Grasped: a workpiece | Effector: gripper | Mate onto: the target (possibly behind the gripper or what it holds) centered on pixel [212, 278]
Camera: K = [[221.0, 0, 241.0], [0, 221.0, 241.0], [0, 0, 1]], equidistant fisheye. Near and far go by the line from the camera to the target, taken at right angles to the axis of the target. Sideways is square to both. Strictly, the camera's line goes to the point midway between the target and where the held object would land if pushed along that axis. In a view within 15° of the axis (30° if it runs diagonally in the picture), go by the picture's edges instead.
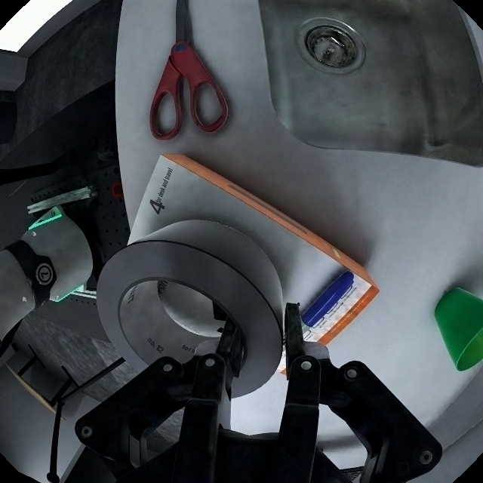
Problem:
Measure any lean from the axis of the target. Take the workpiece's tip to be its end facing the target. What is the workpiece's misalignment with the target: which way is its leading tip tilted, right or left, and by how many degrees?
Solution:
Right, 2 degrees
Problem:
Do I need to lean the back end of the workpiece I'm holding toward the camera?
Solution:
No.
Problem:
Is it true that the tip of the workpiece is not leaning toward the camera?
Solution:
Yes
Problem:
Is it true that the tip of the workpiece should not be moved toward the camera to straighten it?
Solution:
No
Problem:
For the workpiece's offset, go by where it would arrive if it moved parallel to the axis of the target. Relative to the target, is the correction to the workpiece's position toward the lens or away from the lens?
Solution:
Toward the lens
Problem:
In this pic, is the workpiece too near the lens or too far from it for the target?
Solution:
Too far
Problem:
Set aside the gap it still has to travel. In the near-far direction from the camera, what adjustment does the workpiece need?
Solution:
Move it nearer the camera.
